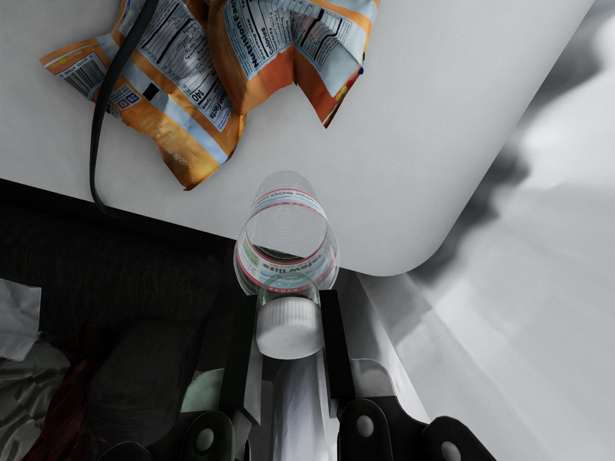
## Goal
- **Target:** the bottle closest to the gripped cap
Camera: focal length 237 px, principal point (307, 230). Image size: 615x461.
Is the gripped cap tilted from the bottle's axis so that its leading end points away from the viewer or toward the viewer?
toward

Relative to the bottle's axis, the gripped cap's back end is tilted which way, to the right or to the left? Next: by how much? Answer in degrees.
left, 2 degrees
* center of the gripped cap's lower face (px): (290, 317)
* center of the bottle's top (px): (290, 299)
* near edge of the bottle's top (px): (288, 272)
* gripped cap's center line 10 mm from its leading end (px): (290, 341)
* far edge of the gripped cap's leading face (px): (291, 334)
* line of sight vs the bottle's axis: 40 degrees
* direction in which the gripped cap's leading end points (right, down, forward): [-0.07, -0.62, 0.78]
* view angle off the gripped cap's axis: 58 degrees
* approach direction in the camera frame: [-0.10, -0.40, 0.91]
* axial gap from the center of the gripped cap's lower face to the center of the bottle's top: 11.5 mm
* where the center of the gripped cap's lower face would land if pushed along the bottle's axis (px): (289, 298)
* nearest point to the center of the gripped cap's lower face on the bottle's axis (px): (290, 317)
